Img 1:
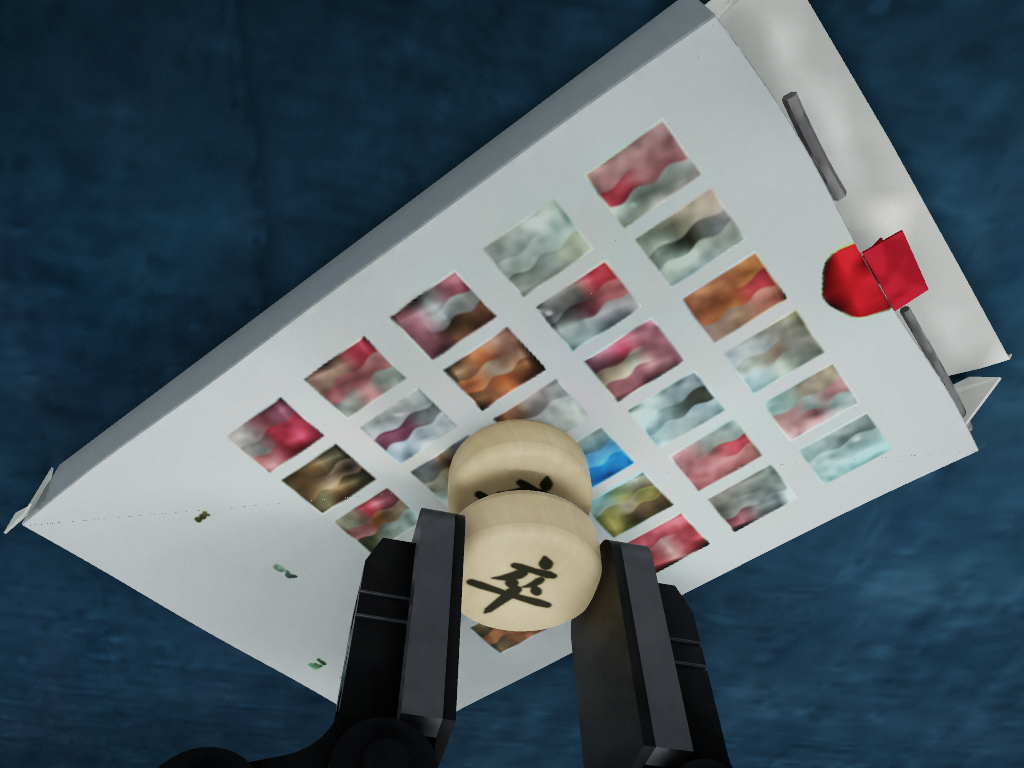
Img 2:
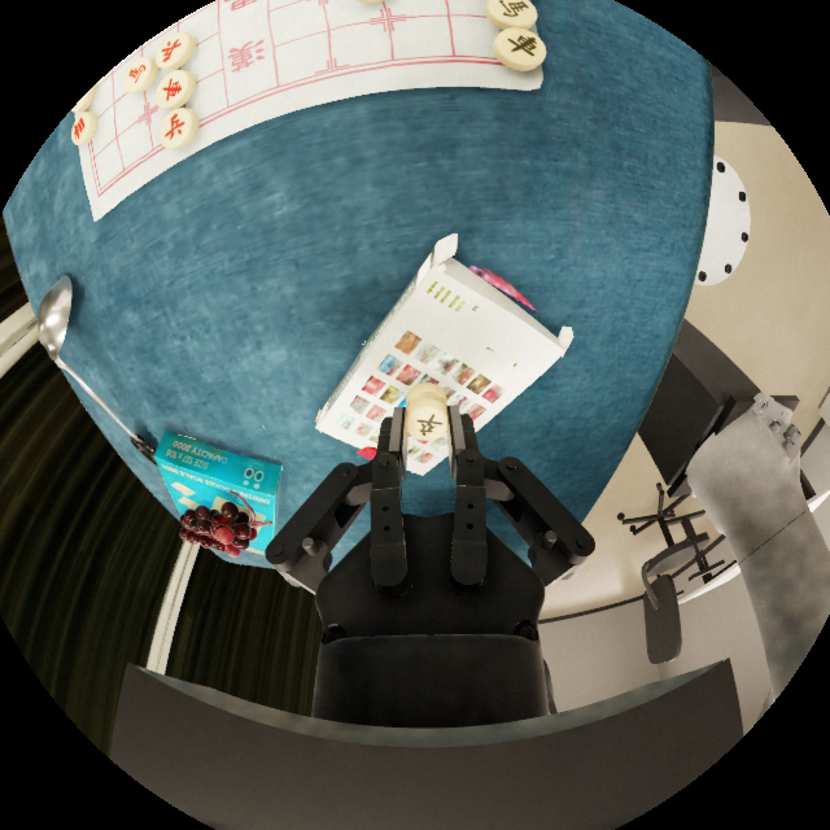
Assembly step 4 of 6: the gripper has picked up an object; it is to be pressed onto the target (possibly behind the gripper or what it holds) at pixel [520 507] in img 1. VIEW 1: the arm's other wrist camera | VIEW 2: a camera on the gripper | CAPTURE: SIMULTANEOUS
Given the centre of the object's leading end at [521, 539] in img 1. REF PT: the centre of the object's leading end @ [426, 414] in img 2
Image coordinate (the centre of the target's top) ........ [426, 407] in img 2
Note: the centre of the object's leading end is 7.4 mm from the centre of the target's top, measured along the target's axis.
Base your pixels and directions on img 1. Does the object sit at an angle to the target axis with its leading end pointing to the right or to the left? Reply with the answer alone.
Right
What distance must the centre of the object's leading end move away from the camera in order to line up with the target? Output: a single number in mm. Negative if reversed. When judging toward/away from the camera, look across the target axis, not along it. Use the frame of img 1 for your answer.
-0.5
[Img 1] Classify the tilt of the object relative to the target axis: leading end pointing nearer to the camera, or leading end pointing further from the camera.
Nearer
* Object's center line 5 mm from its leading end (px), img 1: [522, 562]
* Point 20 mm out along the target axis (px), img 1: [525, 594]
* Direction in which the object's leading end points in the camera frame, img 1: [-0.01, -0.62, 0.78]
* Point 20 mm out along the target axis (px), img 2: [427, 430]
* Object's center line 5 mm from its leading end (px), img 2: [426, 419]
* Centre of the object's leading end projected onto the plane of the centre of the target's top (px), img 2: [426, 406]
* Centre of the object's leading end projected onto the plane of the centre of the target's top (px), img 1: [519, 509]
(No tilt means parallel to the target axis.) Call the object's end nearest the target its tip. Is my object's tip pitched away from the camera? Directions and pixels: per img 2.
Yes.
